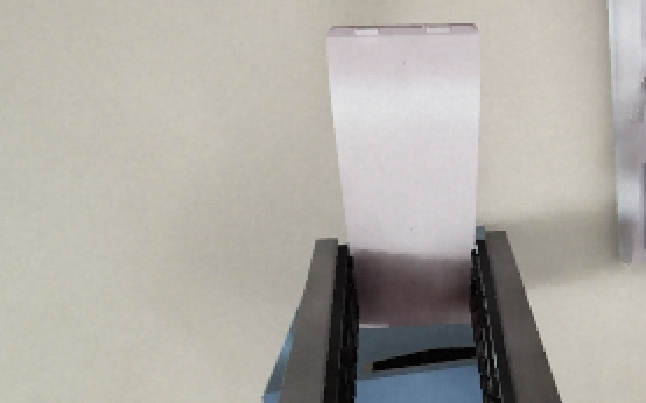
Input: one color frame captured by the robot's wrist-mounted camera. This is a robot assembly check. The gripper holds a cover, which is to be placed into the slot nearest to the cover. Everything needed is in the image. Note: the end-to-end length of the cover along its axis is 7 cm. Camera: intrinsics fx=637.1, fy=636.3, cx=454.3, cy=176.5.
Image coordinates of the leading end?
(415, 322)

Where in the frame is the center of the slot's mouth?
(432, 356)

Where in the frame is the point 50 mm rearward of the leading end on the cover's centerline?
(407, 133)

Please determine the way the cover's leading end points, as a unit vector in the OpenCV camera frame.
[-0.01, 0.82, 0.57]

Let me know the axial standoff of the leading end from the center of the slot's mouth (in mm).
9.0 mm

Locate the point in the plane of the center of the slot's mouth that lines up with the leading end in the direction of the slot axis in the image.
(420, 357)

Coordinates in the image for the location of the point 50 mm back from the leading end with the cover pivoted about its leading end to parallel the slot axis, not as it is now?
(383, 105)

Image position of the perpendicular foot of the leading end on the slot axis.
(427, 321)

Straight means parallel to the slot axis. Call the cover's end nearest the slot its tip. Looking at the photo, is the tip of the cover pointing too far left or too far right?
It's pointing too far left.

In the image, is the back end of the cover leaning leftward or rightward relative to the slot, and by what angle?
Rightward, 4°

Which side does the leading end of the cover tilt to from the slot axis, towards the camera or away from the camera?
Away

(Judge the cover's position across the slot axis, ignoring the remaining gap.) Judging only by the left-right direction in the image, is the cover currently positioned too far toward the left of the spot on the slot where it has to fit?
Yes

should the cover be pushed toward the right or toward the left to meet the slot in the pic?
toward the right

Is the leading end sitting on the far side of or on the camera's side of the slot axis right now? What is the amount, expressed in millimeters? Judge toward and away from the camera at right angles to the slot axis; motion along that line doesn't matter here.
Far side, 0.4 mm
